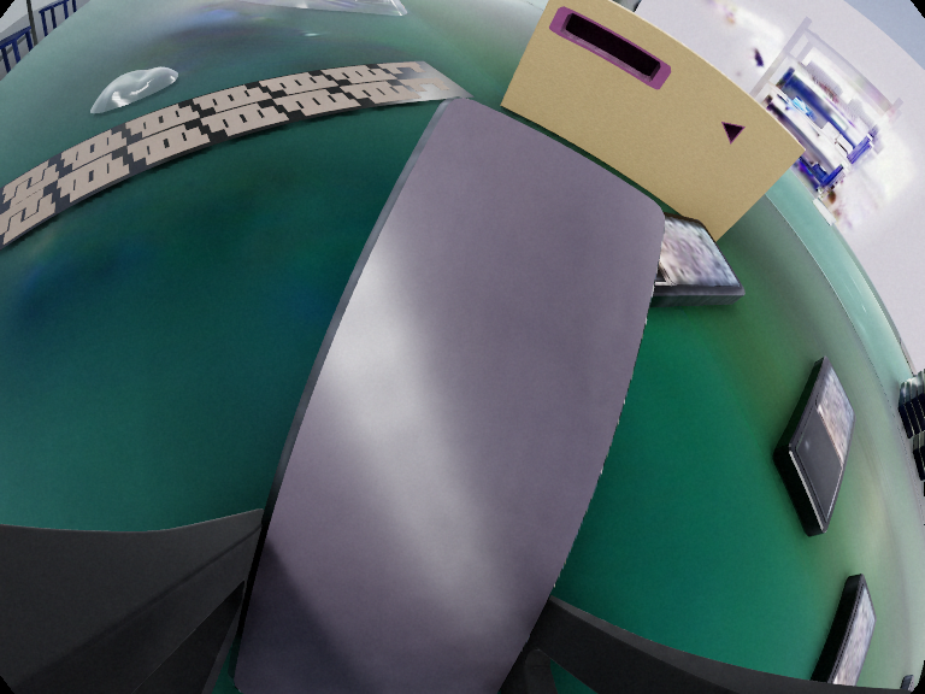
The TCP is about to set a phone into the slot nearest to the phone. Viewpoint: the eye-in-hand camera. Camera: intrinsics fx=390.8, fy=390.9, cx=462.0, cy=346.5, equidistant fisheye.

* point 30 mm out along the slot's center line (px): [607, 53]
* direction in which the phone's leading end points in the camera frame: [0.35, -0.93, 0.15]

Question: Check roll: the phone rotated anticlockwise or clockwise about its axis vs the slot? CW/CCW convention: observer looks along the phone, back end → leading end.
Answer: clockwise
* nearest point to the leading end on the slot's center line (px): [570, 128]
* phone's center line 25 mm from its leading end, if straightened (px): [531, 216]

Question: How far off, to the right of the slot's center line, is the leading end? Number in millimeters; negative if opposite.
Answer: -1

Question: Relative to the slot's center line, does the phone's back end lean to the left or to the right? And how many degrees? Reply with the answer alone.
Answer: 1° left
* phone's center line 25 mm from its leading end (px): [526, 257]

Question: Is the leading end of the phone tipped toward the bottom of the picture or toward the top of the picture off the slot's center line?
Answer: up
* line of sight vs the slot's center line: 7°
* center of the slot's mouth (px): [611, 46]
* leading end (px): [560, 157]
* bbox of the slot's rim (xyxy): [560, 13, 660, 81]

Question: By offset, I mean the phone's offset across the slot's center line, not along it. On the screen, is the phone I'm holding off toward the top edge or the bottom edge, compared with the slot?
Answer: bottom

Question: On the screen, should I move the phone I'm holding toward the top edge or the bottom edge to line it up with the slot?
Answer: top
